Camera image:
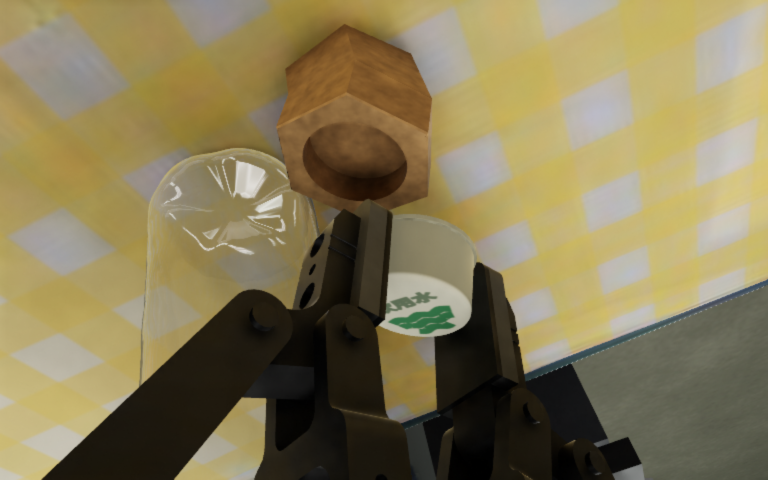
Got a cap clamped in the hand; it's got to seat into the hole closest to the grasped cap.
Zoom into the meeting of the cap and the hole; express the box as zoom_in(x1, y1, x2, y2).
zoom_in(270, 0, 670, 400)
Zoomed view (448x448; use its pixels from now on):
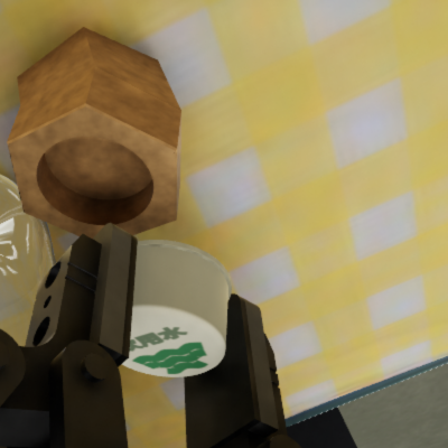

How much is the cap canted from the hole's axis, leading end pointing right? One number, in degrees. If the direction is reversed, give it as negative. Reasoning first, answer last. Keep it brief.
Leading end at [166, 280]
10 mm back along its center line: [161, 315]
If it were straight, that would be at [163, 313]
The difference has a component of 1.5 px left
At about 4.29 px/mm, that's 1.5 / 4.29 = 0.3 mm
Its tail end leans asin(0.3 / 10) = 2° that way, so its leading end points right
So: +2

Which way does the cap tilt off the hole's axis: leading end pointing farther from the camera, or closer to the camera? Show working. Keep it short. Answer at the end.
If it were straight, the cap would be seen about 51° from end-on
It's seen about 55° from end-on
Its tail end leans 55 - 51 = 4° farther from the camera, so its leading end points closer to the camera
So: Closer

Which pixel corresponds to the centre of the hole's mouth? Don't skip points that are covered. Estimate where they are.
[94, 184]

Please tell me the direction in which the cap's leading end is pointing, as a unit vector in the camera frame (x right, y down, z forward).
[0.16, -0.80, 0.58]

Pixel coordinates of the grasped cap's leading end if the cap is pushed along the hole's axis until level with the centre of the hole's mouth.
[176, 192]
